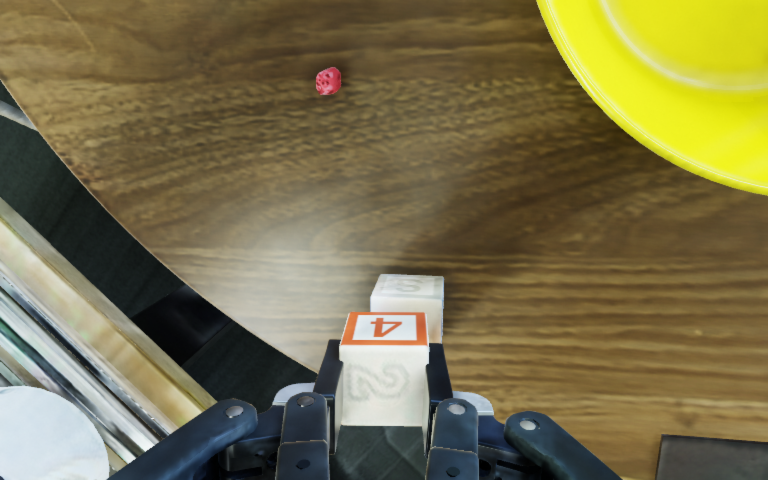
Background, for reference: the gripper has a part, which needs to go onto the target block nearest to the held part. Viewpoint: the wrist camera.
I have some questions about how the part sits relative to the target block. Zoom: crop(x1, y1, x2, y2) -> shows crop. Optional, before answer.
crop(290, 260, 460, 430)
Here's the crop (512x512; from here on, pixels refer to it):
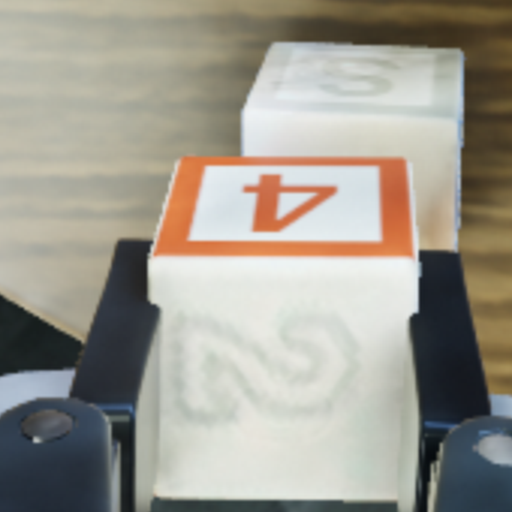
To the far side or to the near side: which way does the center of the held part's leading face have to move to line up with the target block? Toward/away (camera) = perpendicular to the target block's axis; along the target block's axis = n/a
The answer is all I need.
near side
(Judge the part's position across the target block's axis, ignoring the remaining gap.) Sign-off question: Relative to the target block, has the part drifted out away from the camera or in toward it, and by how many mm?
Out away from the camera, 5.4 mm
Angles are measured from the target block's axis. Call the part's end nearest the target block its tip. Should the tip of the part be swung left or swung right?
It should be swung right.
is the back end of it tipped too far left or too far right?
right
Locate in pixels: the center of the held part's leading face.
(292, 263)
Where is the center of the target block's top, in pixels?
(347, 217)
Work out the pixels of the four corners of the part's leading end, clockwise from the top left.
(176, 150), (410, 154), (404, 373), (179, 368)
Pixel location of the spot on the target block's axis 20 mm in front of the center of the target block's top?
(333, 283)
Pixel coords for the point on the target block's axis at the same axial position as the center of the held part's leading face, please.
(343, 237)
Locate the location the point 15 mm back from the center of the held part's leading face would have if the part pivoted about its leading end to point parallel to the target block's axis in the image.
(277, 316)
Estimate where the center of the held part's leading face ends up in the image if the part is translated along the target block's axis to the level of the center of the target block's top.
(298, 243)
